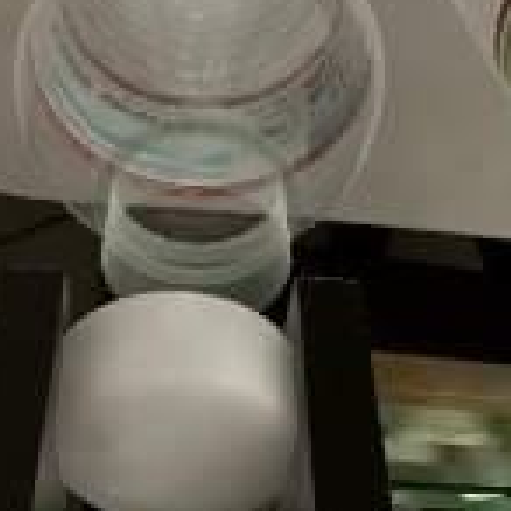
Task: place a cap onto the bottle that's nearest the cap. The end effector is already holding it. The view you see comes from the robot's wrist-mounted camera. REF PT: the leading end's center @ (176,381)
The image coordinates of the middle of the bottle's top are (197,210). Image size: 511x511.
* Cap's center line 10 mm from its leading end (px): (174,453)
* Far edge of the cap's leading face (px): (174,453)
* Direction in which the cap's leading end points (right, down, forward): [0.00, -0.75, 0.67]
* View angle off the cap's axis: 49°
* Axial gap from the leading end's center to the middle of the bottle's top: 2.9 cm
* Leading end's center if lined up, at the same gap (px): (192,370)
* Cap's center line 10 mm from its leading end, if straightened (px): (172,453)
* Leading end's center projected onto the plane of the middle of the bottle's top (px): (183,220)
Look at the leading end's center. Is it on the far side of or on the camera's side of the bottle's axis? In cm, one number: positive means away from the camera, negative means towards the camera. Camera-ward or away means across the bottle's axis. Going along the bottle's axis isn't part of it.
+0.2
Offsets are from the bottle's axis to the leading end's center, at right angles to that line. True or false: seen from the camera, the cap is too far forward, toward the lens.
False
